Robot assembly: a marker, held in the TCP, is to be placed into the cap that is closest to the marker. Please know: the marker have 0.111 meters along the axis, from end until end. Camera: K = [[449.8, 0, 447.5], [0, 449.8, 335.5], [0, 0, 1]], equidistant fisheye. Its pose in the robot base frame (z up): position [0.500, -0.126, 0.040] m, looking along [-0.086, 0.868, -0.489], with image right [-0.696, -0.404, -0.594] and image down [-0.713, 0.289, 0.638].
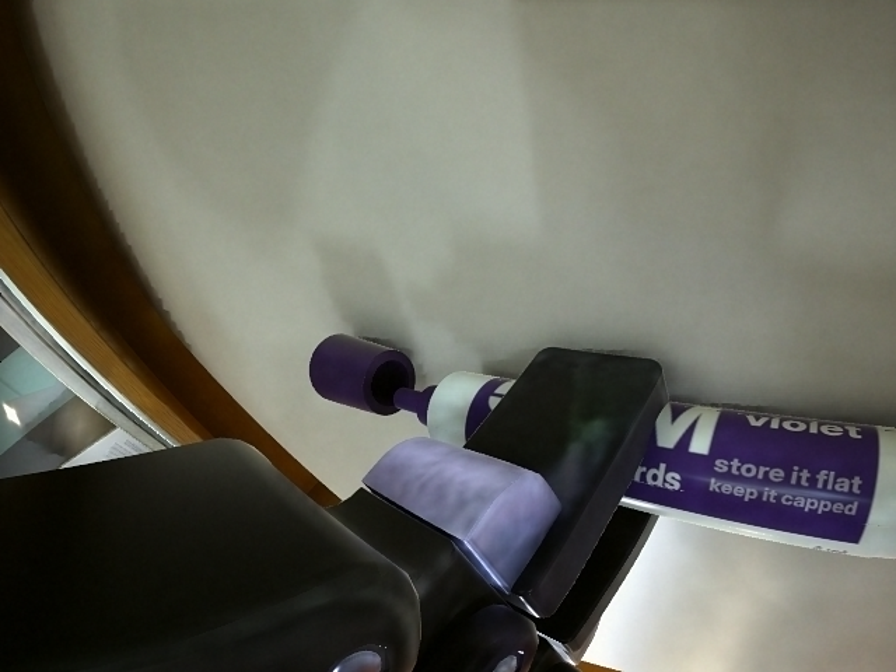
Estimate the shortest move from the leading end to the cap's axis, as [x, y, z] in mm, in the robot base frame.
[1.7, -1.0, -1.8]

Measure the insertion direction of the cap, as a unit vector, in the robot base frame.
[0.50, 0.87, 0.01]

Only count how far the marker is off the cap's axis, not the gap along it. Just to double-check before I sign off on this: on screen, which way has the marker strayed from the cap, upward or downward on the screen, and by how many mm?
Downward, 2.6 mm

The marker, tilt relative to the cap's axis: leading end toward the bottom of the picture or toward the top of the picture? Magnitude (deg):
2° down

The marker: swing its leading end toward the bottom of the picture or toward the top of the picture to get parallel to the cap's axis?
up

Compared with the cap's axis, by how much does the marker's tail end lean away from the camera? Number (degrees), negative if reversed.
0

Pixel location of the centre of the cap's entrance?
[390, 383]

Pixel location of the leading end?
[396, 396]

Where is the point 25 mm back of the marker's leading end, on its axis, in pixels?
[478, 417]

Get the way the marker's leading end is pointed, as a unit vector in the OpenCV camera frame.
[-0.72, -0.07, 0.69]

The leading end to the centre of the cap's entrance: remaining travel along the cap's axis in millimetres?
2.5 mm

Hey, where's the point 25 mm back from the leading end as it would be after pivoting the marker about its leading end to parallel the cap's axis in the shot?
[476, 422]

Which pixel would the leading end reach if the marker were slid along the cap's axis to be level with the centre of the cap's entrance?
[389, 394]
